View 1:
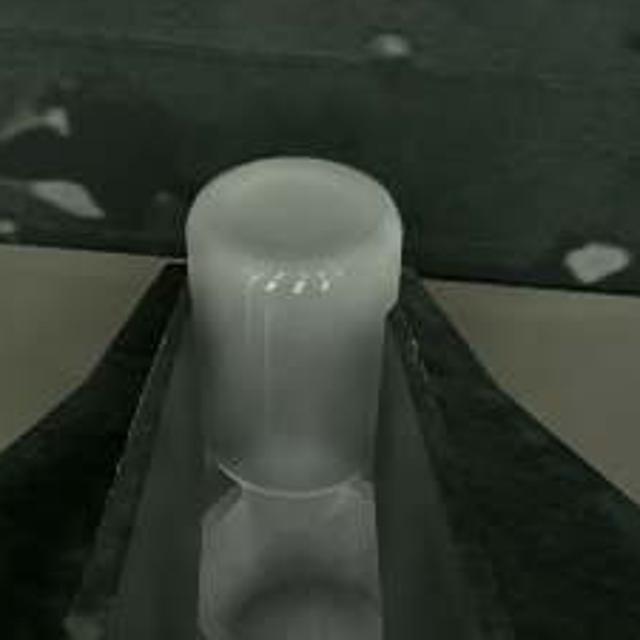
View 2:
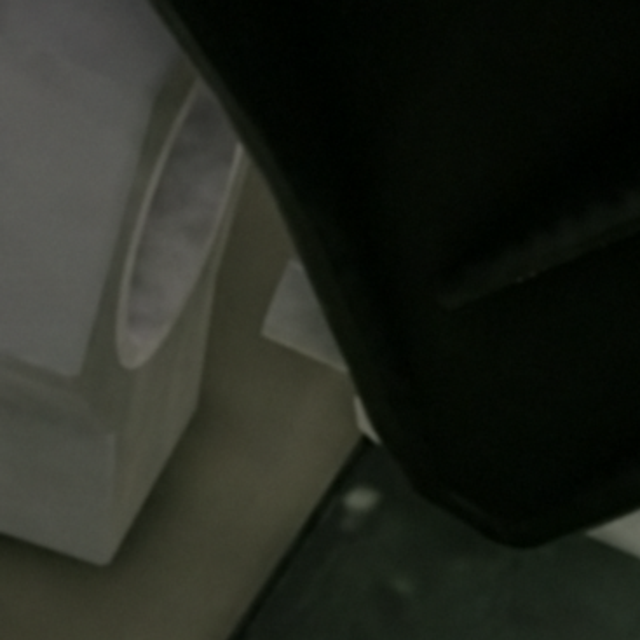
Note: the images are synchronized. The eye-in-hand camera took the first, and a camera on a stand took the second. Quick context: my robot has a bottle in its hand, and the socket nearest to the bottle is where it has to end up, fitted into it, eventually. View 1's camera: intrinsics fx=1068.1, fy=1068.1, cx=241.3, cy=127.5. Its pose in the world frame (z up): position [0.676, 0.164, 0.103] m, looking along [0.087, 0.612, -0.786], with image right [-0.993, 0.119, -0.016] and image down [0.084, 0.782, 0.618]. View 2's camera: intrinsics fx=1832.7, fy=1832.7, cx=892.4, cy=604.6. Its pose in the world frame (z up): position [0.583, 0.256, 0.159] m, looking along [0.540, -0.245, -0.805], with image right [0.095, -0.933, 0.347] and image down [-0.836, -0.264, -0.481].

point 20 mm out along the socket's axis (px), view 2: x=431, y=295
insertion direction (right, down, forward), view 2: [-0.92, -0.33, -0.20]
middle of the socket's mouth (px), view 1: x=307, y=567
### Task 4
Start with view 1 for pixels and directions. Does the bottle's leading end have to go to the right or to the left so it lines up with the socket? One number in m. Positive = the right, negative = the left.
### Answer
0.0015
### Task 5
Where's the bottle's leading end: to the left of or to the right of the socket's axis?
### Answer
left
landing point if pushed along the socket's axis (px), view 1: x=294, y=528
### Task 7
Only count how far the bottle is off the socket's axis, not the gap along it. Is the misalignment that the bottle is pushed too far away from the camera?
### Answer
Yes
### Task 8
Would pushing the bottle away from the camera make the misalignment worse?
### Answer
Yes
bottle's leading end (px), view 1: x=293, y=488
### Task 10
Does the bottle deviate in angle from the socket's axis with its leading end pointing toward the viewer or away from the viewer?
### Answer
toward
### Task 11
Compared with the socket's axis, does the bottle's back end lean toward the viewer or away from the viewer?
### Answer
away
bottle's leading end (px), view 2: x=291, y=269
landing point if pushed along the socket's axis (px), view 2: x=192, y=232
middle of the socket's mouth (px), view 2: x=188, y=203
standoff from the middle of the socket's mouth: 0.0083 m
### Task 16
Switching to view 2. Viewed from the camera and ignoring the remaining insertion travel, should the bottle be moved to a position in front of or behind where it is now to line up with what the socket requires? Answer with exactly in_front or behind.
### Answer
in_front
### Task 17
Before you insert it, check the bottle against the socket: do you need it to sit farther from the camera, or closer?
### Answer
Closer
